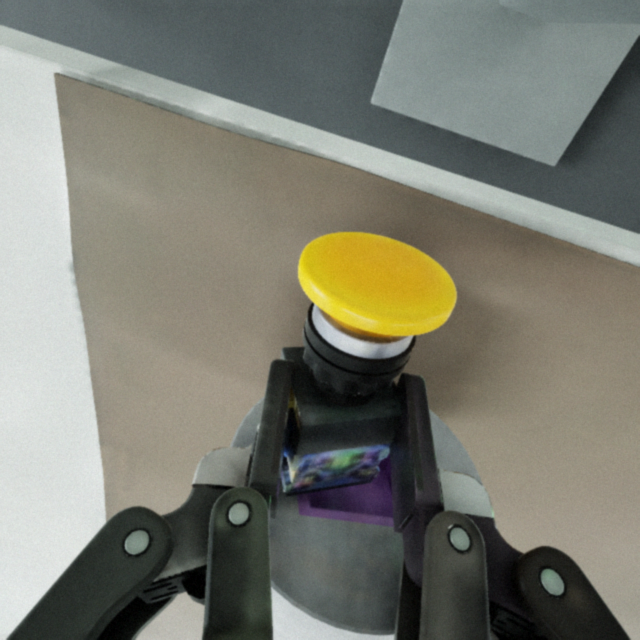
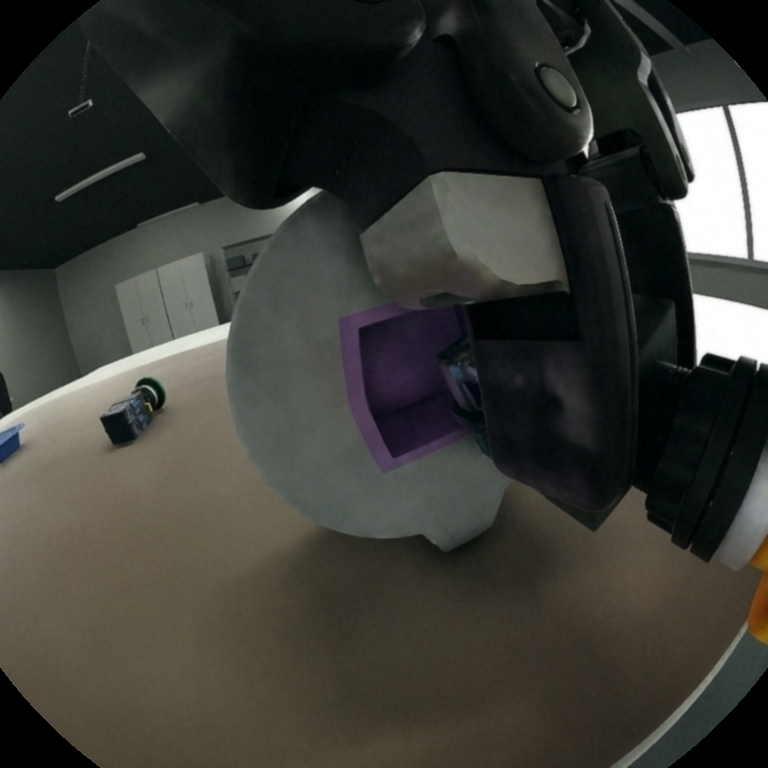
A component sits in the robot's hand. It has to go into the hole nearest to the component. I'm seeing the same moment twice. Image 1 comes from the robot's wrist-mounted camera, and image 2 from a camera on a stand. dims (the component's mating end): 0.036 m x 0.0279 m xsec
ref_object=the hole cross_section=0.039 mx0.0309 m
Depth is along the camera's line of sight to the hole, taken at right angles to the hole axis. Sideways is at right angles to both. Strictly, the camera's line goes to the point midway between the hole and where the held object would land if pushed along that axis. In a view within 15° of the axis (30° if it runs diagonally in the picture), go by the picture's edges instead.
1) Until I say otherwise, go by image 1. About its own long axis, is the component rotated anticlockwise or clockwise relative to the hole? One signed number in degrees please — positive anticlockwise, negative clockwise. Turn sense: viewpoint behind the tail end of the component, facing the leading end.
17
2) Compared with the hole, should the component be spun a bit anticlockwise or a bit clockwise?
clockwise
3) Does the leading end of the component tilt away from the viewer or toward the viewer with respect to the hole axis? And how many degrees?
0°
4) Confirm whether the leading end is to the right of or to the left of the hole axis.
Left
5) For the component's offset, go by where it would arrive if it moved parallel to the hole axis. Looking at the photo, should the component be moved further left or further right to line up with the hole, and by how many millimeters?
Further right, 15.5 mm
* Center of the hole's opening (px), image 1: [360, 469]
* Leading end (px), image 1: [319, 452]
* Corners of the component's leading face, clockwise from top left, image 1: [265, 424], [352, 415], [377, 482], [278, 498]
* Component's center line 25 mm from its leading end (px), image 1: [334, 407]
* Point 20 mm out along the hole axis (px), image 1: [376, 436]
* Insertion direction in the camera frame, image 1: [-0.19, 0.77, 0.61]
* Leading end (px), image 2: [502, 368]
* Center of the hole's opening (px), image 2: [447, 372]
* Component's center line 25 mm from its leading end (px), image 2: [584, 398]
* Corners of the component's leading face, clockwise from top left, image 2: [425, 362], [529, 284], [556, 372], [470, 451]
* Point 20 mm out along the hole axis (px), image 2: [506, 399]
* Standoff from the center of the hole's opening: 1.3 mm
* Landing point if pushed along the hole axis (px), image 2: [499, 367]
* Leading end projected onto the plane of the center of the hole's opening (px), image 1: [319, 454]
